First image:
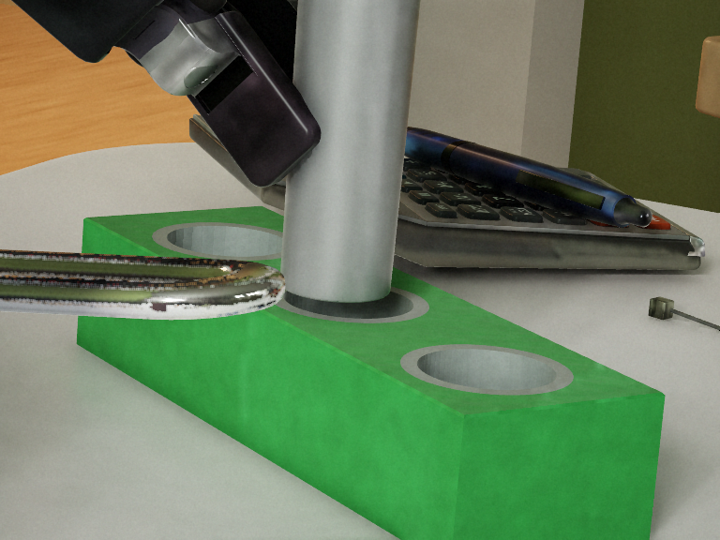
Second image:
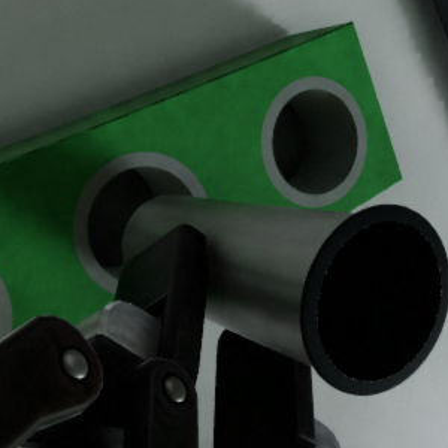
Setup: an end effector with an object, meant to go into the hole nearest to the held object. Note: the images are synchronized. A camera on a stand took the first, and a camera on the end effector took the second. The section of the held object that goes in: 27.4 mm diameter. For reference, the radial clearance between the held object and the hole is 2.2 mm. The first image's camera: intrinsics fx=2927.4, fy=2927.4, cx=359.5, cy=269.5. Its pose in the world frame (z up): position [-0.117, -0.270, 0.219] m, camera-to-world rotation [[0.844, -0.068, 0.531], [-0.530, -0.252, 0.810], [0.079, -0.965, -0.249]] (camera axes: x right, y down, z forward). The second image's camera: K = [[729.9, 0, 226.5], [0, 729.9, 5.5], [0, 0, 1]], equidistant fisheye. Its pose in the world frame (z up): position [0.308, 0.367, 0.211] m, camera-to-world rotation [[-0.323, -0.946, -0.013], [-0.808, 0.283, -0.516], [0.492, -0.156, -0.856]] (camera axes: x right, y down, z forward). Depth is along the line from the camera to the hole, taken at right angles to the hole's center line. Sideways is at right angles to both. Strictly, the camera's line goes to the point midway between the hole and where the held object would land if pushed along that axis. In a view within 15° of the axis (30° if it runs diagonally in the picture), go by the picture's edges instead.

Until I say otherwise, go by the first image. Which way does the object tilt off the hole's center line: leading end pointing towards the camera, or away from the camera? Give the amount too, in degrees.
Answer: 0.2° away
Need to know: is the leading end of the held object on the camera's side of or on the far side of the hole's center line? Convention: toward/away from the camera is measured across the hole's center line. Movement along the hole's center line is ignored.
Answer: camera's side
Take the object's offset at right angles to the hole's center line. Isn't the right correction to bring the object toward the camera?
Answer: No
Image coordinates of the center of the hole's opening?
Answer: (348, 300)
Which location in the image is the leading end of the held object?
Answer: (334, 288)
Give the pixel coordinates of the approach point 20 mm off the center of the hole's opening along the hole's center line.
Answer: (354, 220)
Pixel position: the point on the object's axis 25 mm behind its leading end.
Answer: (343, 187)
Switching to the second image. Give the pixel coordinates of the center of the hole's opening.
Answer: (145, 226)
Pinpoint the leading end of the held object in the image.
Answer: (168, 244)
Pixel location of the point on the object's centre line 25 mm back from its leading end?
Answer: (215, 258)
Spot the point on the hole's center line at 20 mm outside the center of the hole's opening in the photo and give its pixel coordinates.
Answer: (178, 236)
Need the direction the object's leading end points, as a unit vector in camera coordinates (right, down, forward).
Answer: [-0.50, 0.16, 0.85]
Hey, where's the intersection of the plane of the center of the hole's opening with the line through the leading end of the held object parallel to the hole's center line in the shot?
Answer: (162, 242)
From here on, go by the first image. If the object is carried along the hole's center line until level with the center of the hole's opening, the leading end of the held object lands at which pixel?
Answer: (333, 305)
